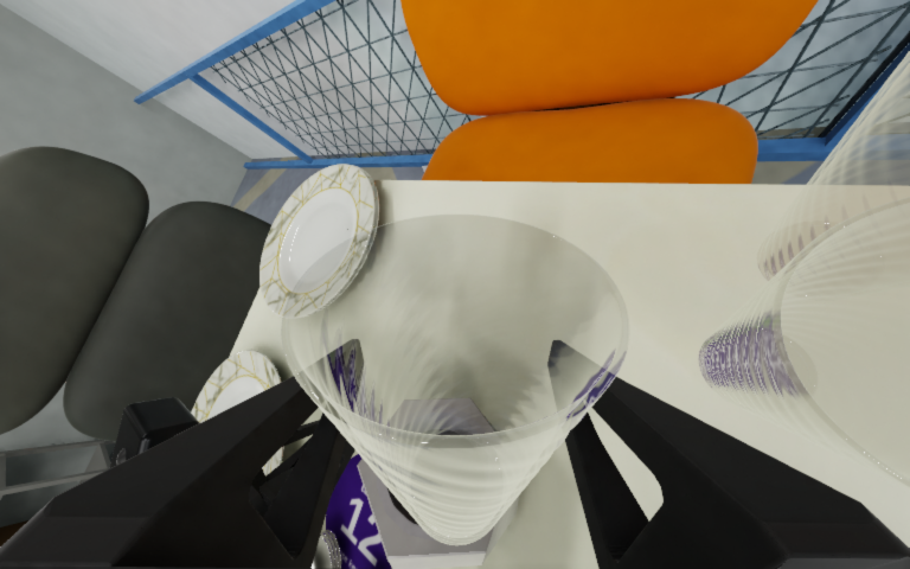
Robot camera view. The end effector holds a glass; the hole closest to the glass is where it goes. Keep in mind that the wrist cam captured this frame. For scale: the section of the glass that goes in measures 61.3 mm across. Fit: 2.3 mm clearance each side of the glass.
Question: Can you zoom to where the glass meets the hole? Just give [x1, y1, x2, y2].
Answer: [290, 99, 760, 569]
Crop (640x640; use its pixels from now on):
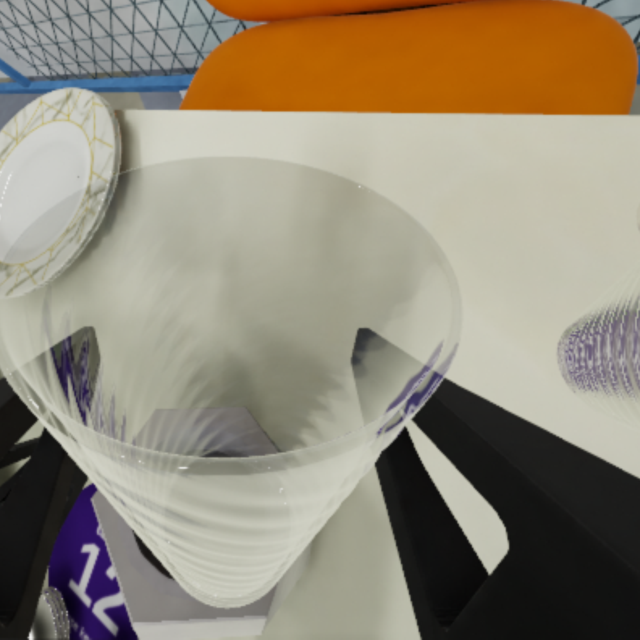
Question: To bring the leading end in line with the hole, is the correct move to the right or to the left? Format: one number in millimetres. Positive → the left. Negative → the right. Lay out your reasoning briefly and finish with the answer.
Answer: Leading end at [227, 519], hole at [200, 493]
Gap along the axis ≈ 7.3 mm
Pushed straight in, it lands at [226, 526]
Its miss has a component of 26.3 px to the right
Scale that way ≈ 2.18 px/mm
Offset = 26.3 / 2.18 = 12.1 mm
Answer: 12.1
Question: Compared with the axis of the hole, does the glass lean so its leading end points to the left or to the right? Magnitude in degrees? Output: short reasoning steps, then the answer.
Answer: Leading end at [227, 519]
50 mm back along its center line: [226, 468]
If it were straight, that would be at [230, 465]
The difference has a component of 3.5 px to the left
At about 2.82 px/mm, that's 3.5 / 2.82 = 1.2 mm
Its tail end leans asin(1.2 / 50) = 1° that way, so its leading end points to the right
Answer: right, 1 deg
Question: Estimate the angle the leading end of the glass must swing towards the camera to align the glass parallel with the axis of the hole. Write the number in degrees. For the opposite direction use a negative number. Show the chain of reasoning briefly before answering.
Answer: If it were straight, the glass would be seen about 18° from end-on
It's seen about 17° from end-on
Its tail end leans 18 - 17 = 1° nearer to the camera, so its leading end points further from the camera
Answer: 1
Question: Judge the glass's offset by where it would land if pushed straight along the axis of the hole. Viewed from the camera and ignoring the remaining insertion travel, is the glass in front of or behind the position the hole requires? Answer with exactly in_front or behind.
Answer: in_front
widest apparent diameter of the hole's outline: 158 px
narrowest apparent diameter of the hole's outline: 140 px
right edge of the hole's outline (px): [270, 492]
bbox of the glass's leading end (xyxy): [160, 452, 293, 608]
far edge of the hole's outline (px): [201, 426]
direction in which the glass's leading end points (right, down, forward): [0.01, 0.79, 0.61]
